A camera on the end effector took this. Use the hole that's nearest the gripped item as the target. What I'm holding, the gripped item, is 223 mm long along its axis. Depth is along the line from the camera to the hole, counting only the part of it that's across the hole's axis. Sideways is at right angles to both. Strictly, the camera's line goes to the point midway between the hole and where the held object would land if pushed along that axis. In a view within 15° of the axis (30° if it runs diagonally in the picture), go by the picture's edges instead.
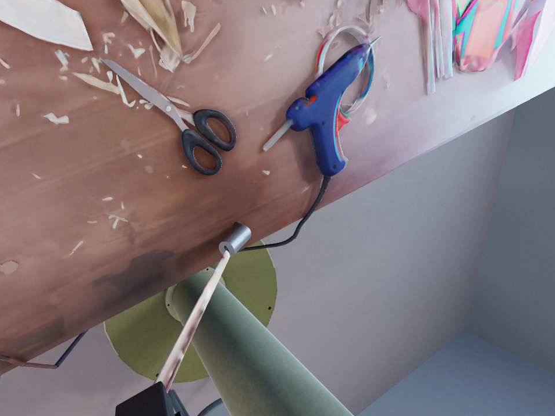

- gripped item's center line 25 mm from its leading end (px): (222, 264)
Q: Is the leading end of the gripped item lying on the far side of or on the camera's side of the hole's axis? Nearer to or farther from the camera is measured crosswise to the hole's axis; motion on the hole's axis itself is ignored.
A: camera's side
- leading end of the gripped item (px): (227, 253)
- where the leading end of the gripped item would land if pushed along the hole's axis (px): (232, 248)
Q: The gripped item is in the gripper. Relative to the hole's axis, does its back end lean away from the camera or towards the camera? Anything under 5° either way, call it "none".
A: towards
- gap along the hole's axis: 11.1 mm
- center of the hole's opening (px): (226, 249)
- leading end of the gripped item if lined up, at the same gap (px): (221, 254)
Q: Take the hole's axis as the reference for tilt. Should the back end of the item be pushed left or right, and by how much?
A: Left, 9°
